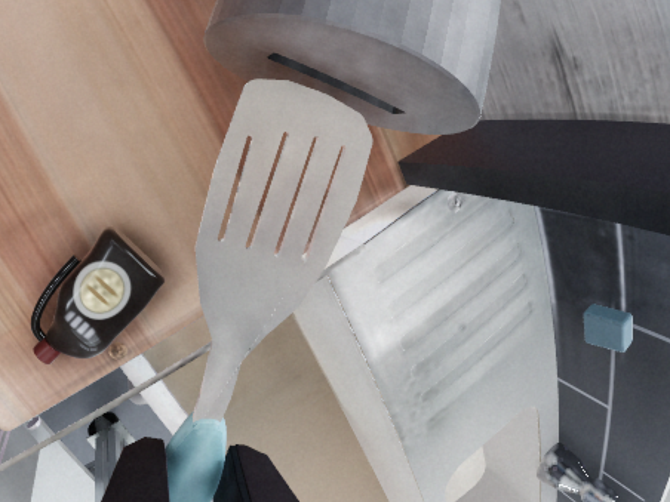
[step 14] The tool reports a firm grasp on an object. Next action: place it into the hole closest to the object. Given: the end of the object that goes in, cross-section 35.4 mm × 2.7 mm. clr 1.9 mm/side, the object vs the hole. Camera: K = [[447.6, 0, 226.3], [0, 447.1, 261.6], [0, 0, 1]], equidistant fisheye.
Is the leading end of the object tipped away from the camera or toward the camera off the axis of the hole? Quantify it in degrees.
Toward, 3°
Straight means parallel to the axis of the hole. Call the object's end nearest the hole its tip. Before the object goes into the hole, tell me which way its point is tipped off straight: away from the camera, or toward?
Toward
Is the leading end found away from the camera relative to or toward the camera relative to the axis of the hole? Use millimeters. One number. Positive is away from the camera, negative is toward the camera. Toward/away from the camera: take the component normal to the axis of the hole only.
-6
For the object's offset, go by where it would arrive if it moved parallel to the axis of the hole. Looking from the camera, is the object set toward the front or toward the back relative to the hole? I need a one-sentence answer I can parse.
It is set toward the front.
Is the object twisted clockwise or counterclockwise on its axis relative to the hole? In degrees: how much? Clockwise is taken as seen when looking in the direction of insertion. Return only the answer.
Counterclockwise, 6°
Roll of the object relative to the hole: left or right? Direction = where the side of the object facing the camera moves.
Left
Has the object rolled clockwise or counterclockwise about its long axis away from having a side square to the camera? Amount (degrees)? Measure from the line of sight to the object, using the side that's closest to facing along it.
Clockwise, 16°
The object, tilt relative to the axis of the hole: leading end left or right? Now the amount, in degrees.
Right, 1°
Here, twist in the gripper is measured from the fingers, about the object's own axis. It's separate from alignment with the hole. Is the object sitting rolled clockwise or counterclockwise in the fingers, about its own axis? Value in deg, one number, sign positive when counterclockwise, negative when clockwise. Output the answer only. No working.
+2
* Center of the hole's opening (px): (339,84)
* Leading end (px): (317,91)
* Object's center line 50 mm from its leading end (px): (254,287)
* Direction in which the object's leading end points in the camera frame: [0.30, -0.93, -0.20]
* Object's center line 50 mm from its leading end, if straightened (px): (257,290)
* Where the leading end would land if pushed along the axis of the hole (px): (323,73)
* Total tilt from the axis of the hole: 3°
